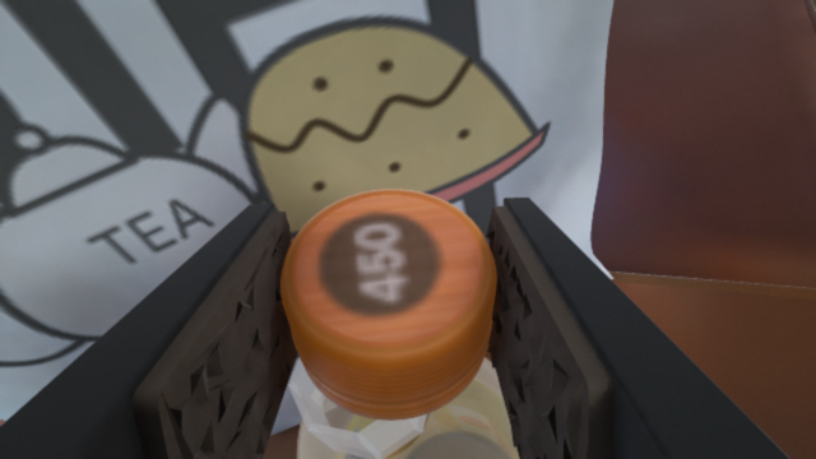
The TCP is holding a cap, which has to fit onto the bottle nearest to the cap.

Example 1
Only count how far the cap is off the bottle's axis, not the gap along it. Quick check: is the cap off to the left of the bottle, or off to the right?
It's off to the right.

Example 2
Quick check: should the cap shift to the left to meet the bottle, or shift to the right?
It should shift to the left.

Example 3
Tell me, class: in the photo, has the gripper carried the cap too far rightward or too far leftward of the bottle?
It has carried it too far rightward.

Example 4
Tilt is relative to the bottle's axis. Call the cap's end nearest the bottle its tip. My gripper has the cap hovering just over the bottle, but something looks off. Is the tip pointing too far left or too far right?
Too far left.

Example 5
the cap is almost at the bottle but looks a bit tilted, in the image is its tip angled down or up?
its tip is angled down.

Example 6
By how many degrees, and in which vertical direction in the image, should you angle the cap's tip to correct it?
3° up

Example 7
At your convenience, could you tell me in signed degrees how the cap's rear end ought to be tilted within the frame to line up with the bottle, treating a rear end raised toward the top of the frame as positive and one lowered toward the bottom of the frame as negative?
-3°

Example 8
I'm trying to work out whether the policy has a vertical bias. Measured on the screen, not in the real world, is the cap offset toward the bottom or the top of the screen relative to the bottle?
Top

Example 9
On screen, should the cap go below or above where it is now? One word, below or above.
below
